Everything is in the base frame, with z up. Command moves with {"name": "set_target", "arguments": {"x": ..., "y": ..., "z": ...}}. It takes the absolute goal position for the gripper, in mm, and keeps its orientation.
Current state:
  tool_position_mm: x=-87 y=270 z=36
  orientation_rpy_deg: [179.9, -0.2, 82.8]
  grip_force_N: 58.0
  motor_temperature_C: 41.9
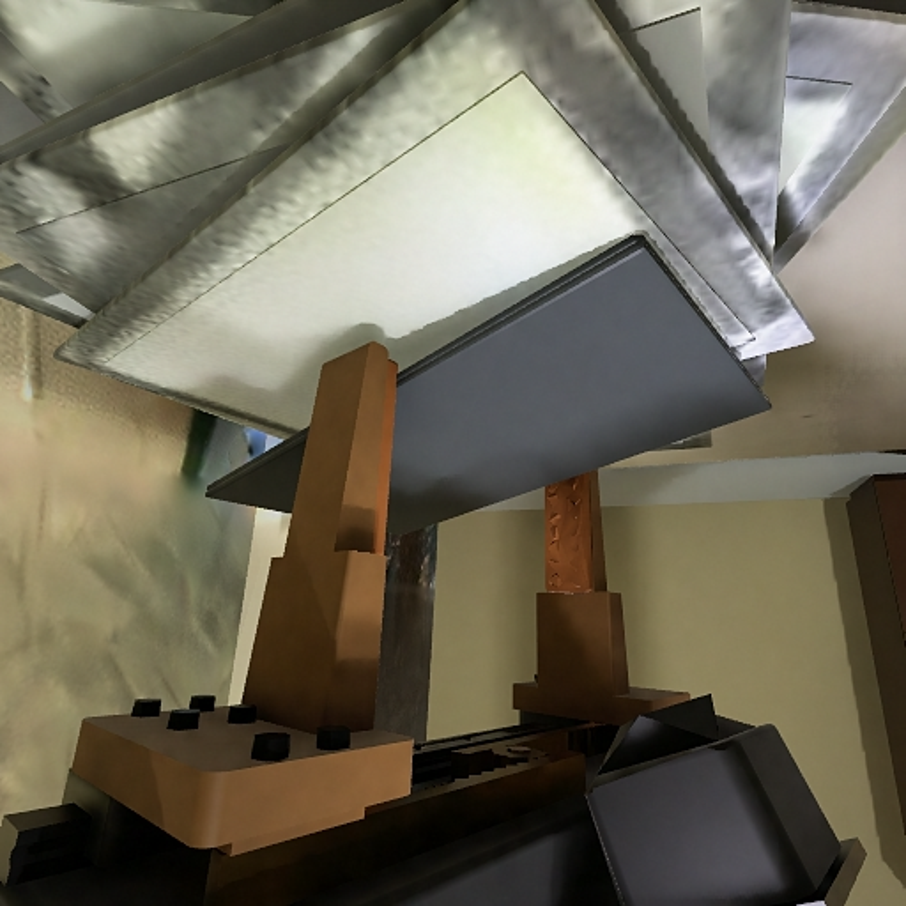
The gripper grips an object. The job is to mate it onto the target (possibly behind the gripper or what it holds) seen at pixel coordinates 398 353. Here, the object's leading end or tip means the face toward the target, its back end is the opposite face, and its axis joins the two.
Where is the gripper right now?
x=-87 y=270 z=36
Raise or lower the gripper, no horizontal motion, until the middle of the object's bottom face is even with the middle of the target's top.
{"name": "set_target", "arguments": {"x": -87, "y": 270, "z": 26}}
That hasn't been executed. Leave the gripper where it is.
{"name": "set_target", "arguments": {"x": -87, "y": 270, "z": 36}}
